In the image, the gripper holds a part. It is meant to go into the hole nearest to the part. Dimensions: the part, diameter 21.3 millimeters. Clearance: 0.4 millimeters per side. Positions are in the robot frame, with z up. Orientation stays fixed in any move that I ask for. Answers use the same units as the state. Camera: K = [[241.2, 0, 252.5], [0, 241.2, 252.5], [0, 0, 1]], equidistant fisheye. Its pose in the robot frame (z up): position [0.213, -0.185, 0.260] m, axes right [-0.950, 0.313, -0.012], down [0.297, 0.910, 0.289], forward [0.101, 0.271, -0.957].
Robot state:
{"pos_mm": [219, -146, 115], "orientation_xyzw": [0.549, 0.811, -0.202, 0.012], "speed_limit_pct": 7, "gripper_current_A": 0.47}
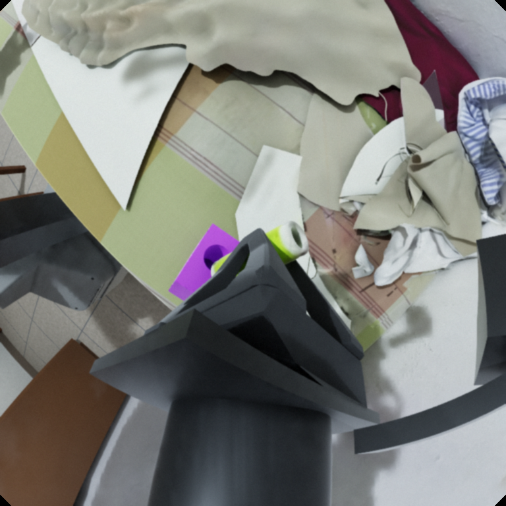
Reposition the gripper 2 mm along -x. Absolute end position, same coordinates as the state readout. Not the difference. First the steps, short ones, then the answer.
Now at [219, -146, 115]
Move by [-2, 0, 0]
x: 219 - 2 = 217
y: -146 + 0 = -146
z: 115 + 0 = 115
Answer: [217, -146, 115]
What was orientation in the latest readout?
[0.549, 0.811, -0.202, 0.012]
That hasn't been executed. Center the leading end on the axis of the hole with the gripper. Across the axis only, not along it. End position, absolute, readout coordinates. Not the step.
[215, -158, 106]
